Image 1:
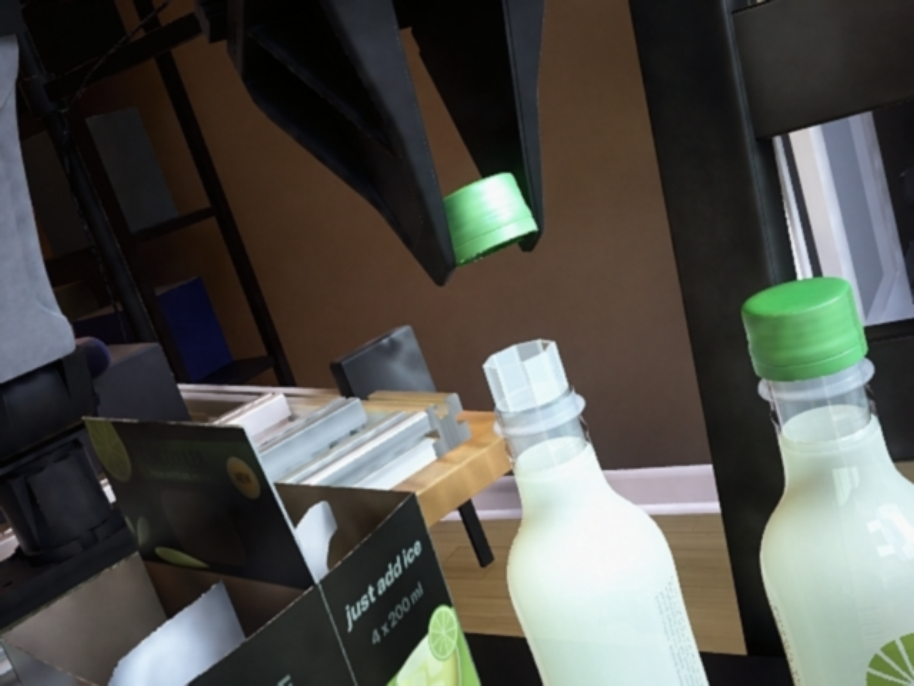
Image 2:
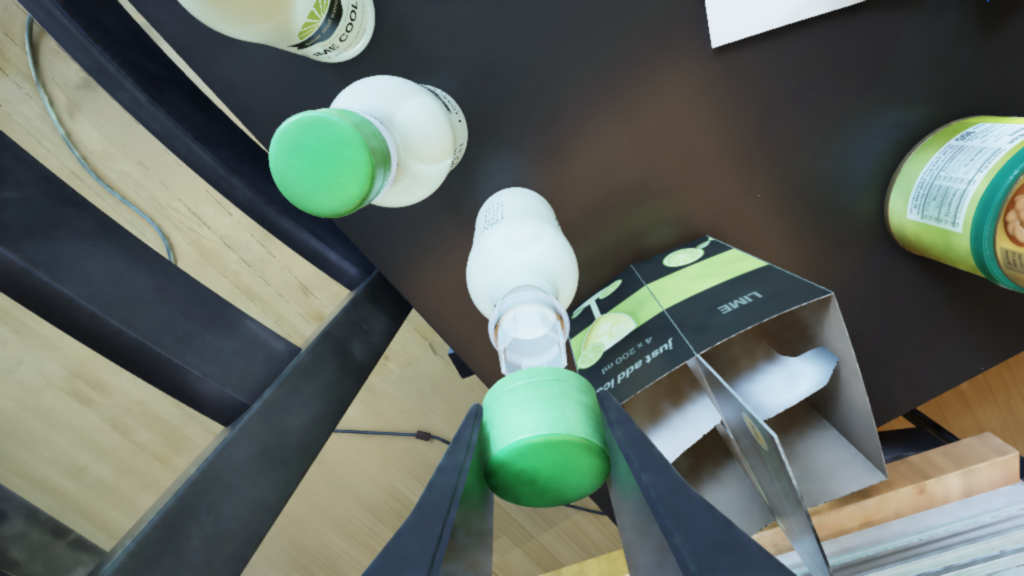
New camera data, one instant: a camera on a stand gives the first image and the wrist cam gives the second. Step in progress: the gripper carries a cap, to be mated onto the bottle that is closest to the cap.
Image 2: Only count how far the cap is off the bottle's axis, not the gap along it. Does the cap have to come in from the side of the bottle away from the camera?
No

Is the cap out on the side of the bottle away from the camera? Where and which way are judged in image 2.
No

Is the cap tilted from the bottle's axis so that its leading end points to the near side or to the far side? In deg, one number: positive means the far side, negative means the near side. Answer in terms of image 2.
-14
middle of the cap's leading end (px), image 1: [492, 250]
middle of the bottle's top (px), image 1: [518, 353]
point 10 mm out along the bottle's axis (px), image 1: [507, 319]
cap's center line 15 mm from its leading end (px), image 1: [470, 197]
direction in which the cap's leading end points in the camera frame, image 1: [0.40, 0.92, 0.02]
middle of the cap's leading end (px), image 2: [539, 407]
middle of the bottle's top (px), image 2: [532, 356]
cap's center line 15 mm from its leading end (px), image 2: [547, 467]
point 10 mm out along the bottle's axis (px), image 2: [535, 375]
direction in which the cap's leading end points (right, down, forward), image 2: [-0.05, -0.57, 0.82]
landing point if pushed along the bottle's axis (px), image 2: [531, 342]
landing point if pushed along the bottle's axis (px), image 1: [526, 355]

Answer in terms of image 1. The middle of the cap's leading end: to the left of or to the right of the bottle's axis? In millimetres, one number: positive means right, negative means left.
1.9

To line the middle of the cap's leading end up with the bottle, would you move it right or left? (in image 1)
left

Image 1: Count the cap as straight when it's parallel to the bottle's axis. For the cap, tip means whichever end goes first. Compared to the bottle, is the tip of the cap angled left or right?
Right.

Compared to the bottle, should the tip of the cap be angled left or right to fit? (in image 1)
Left.
